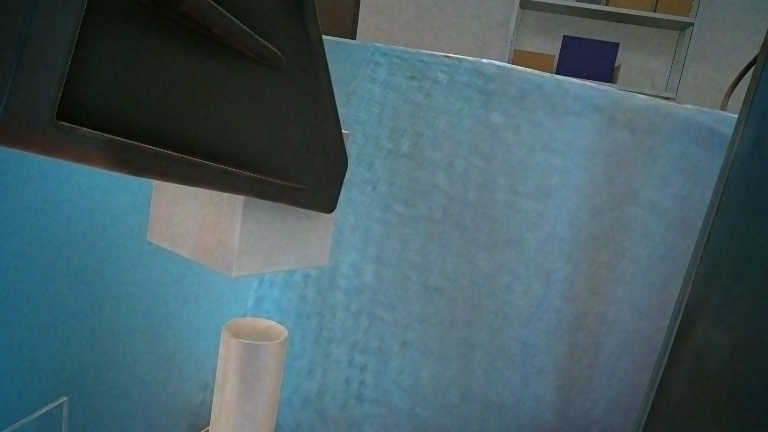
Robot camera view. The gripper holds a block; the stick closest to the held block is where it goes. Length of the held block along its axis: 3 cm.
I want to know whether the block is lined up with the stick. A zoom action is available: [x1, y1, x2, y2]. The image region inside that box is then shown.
[90, 150, 360, 420]
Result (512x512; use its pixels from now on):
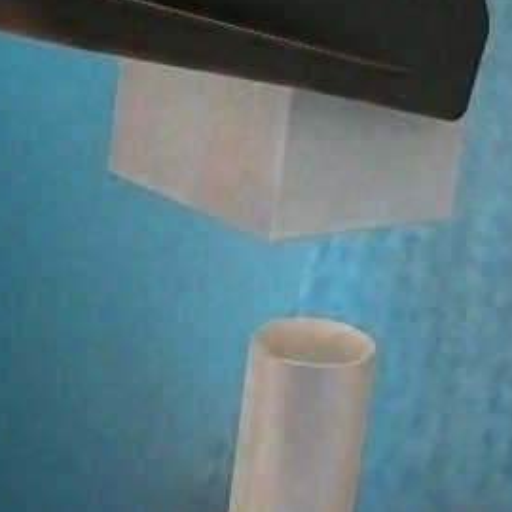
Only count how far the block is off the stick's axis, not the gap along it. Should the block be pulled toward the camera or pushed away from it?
pushed
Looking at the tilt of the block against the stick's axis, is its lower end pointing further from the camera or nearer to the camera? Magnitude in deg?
nearer, 1°
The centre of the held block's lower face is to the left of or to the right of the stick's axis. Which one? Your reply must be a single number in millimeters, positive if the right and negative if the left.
-5.9
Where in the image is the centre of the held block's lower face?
[282, 196]
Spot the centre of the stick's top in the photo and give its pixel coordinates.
[314, 339]
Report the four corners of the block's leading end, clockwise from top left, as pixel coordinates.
[104, 171], [293, 159], [452, 220], [268, 245]
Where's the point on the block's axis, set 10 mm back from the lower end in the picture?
[294, 112]
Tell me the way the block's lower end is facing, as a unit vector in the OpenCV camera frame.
[-0.18, 0.97, 0.16]
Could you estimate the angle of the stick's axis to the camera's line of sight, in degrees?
68°
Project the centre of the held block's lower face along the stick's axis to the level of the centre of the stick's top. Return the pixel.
[263, 342]
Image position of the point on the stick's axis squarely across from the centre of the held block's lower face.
[334, 196]
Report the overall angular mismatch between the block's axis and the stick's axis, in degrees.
2°
